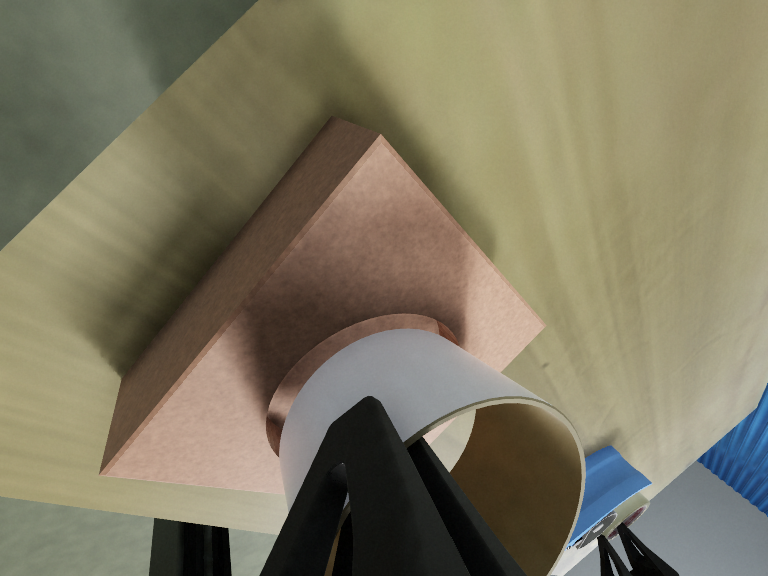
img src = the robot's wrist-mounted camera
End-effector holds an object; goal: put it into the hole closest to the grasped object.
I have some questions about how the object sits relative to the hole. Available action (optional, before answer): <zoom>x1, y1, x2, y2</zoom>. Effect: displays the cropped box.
<zoom>200, 236, 540, 576</zoom>
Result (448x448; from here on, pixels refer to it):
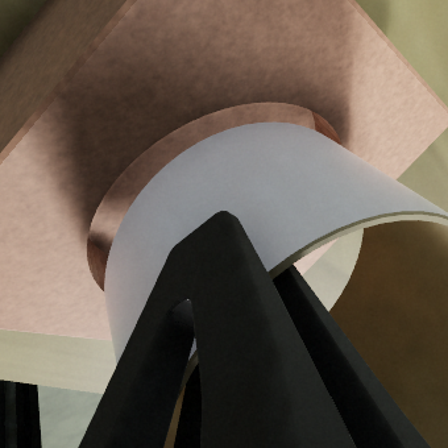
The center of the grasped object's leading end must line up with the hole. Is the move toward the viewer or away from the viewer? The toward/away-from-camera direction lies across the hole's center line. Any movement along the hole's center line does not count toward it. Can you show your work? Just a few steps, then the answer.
Leading end at [251, 257], hole at [229, 216]
Gap along the axis ≈ 12.7 mm
Pushed straight in, it lands at [233, 223]
Its miss has a component of 7.9 px away from the viewer
Scale that way ≈ 2.03 px/mm
Offset = 7.9 / 2.03 = 3.9 mm
So: toward
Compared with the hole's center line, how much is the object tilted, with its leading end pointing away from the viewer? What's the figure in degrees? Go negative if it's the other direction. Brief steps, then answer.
If it were straight, the object would be seen about 59° from end-on
It's seen about 43° from end-on
Its back end leans 59 - 43 = 16° toward the viewer, so its leading end points away from the viewer
So: 16
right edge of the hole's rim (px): [343, 149]
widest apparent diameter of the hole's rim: 283 px
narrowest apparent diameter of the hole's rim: 172 px
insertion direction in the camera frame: [-0.41, -0.49, 0.77]
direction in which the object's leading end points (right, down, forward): [-0.39, -0.22, 0.89]
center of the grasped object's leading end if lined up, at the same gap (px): [247, 251]
